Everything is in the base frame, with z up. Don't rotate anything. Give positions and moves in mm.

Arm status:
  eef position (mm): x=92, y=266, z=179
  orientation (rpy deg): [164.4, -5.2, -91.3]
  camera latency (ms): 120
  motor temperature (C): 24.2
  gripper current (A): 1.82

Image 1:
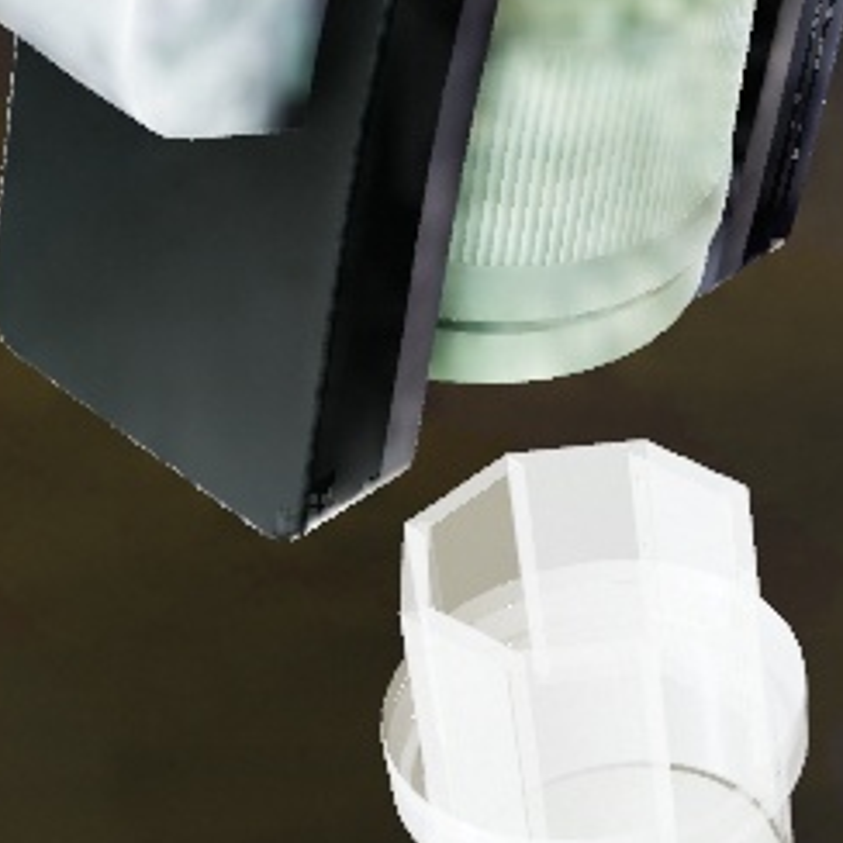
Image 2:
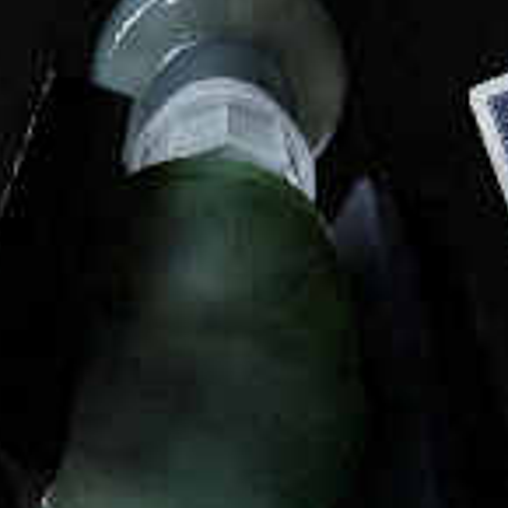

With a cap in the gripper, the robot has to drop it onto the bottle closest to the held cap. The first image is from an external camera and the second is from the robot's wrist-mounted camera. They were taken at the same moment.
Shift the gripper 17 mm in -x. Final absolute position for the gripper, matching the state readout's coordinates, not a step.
x=75, y=266, z=179
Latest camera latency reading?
120 ms
